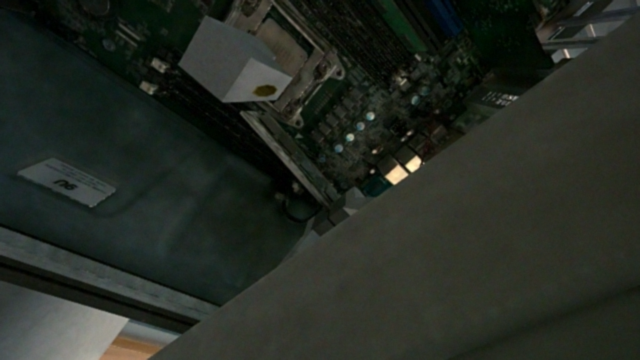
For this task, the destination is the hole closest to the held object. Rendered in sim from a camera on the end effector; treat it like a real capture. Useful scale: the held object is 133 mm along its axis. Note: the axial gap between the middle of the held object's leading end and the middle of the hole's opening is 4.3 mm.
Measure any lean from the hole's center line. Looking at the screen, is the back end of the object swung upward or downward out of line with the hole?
downward

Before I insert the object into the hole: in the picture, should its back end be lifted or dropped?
Lifted

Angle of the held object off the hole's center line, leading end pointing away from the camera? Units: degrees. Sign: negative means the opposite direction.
5.0

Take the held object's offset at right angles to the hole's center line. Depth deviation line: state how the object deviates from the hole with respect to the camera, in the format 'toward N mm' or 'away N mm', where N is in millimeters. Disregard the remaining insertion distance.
toward 8.5 mm

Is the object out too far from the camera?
No

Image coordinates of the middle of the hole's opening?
(267, 91)

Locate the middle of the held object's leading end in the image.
(255, 112)

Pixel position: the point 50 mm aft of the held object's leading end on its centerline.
(321, 186)

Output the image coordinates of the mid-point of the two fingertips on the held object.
(341, 212)

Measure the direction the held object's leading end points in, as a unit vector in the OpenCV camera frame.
[-0.66, -0.75, -0.12]

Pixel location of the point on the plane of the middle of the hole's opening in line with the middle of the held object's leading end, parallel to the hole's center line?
(249, 106)

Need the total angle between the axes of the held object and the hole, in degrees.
9.3 degrees
